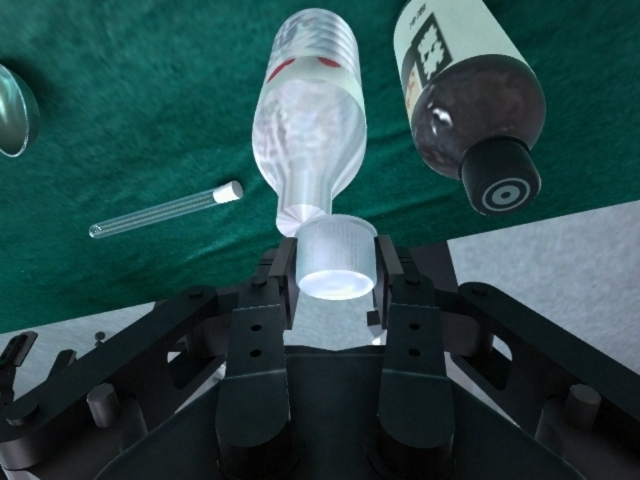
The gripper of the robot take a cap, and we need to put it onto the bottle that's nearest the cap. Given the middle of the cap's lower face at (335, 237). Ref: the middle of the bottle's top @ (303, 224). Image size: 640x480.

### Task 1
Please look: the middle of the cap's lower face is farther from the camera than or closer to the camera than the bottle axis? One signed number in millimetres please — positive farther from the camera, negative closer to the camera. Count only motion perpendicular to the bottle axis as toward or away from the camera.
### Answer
-11.8

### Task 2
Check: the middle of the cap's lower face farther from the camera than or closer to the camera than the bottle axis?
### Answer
closer

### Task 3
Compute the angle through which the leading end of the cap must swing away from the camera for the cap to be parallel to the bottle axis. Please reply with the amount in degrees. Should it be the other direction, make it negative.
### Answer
9.0
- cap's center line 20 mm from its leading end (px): (336, 281)
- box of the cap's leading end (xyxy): [294, 214, 377, 256]
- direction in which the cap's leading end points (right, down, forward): [0.02, -0.86, 0.51]
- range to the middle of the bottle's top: 17.5 cm
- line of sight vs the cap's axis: 59.0°
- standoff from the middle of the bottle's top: 17.5 mm
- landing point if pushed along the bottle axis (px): (335, 207)
